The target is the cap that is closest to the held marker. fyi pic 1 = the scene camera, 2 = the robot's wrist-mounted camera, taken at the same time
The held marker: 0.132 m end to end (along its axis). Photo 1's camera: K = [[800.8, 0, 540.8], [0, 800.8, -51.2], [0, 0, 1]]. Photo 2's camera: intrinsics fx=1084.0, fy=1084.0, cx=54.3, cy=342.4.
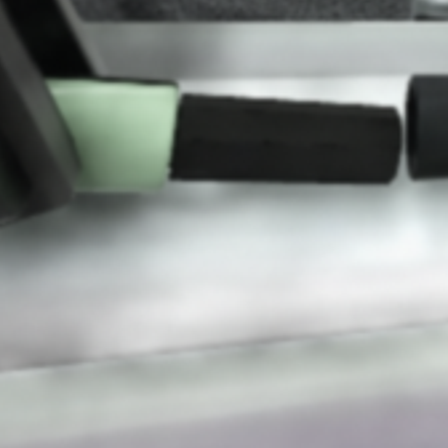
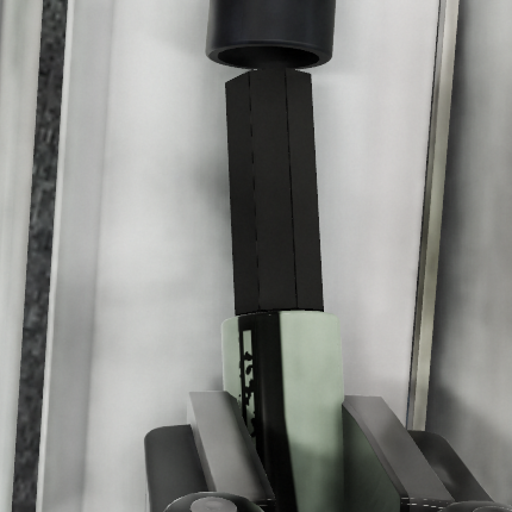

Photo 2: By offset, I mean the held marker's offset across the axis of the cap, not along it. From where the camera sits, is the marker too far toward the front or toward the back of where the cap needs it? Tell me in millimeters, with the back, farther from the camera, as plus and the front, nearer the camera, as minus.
+3 mm

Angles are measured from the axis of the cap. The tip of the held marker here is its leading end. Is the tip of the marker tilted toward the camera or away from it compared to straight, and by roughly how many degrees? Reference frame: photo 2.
Away from the camera, 9.1°

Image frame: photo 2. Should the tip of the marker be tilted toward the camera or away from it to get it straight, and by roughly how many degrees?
Toward the camera, 9.1°

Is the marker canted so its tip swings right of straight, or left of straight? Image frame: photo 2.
Left

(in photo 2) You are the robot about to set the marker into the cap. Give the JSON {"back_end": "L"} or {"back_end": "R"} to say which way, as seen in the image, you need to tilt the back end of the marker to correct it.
{"back_end": "L"}

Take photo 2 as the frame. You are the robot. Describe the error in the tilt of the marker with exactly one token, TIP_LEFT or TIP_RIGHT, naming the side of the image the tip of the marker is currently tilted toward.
TIP_LEFT
